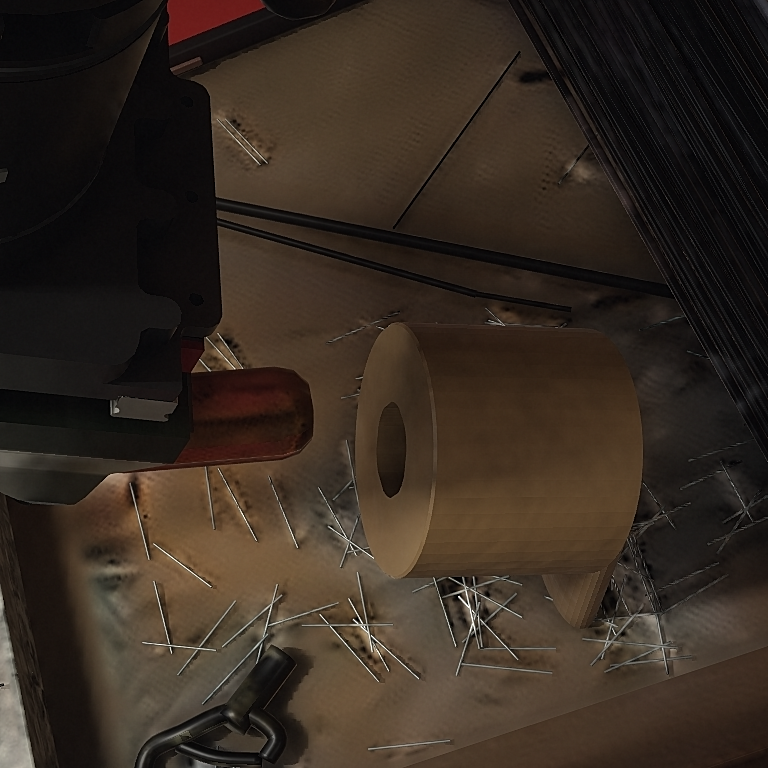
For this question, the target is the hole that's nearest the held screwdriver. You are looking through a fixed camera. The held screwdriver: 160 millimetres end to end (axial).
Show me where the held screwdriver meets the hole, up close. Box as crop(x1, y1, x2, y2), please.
crop(130, 230, 470, 570)
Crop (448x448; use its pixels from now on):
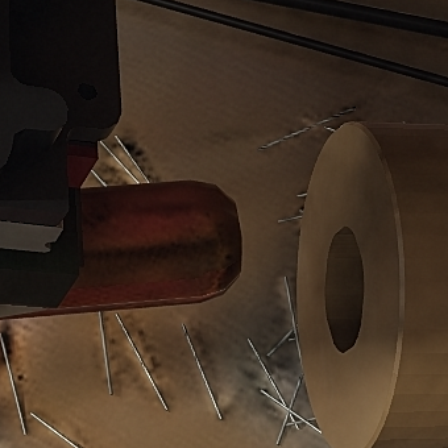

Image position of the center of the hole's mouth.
x=343, y=289

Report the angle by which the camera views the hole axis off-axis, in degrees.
72°

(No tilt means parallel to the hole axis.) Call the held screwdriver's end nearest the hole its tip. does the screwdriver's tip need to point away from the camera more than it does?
yes

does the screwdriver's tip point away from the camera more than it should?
no

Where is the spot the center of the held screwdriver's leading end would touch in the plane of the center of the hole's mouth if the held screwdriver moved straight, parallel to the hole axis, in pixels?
x=341, y=239

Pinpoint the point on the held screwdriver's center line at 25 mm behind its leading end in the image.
x=93, y=249

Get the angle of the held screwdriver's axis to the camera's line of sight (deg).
84°

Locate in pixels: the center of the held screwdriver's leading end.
x=242, y=237

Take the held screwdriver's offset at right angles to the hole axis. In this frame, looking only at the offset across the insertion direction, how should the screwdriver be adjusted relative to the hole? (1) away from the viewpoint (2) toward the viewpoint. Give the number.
2

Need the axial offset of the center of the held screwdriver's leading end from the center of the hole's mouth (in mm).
18 mm
